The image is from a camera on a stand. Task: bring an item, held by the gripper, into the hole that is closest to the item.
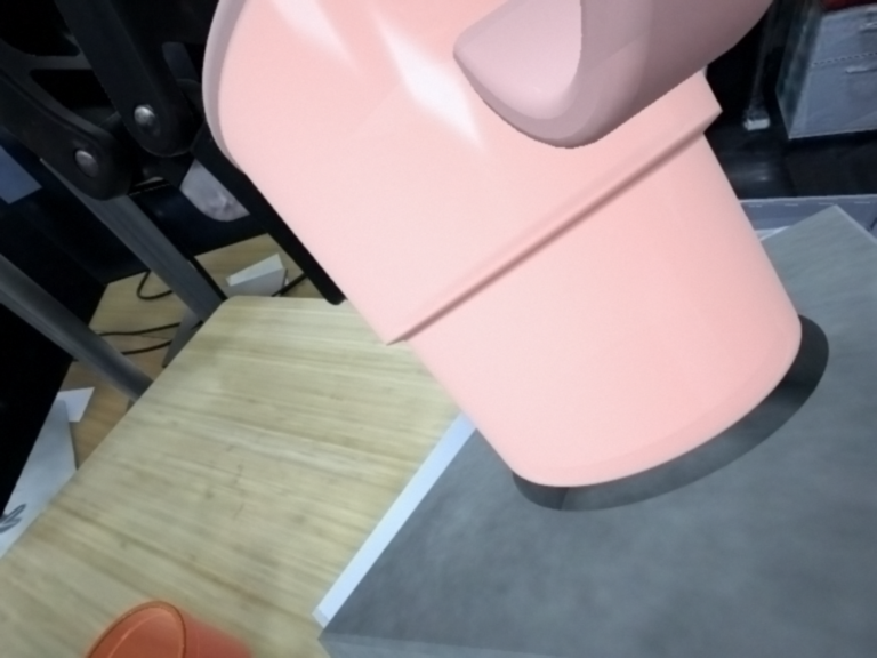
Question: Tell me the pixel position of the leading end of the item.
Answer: (632, 390)
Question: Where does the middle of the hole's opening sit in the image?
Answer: (639, 398)
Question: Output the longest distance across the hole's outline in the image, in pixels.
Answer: 343 px
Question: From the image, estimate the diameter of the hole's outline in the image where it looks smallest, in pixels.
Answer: 148 px
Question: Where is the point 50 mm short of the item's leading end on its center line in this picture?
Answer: (456, 132)
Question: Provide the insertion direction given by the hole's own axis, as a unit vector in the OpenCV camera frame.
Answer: [0.58, 0.81, 0.04]
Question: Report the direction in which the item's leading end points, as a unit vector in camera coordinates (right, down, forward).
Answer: [0.58, 0.82, 0.05]
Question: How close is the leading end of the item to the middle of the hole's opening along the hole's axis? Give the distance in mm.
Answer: 2.8 mm
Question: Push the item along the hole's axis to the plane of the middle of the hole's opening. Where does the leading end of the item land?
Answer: (642, 404)
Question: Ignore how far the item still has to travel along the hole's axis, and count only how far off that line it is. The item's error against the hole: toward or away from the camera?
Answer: Toward
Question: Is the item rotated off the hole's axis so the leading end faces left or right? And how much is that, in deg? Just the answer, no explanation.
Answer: left, 1°
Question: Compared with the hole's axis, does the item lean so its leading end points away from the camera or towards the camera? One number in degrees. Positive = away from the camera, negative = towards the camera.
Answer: 0
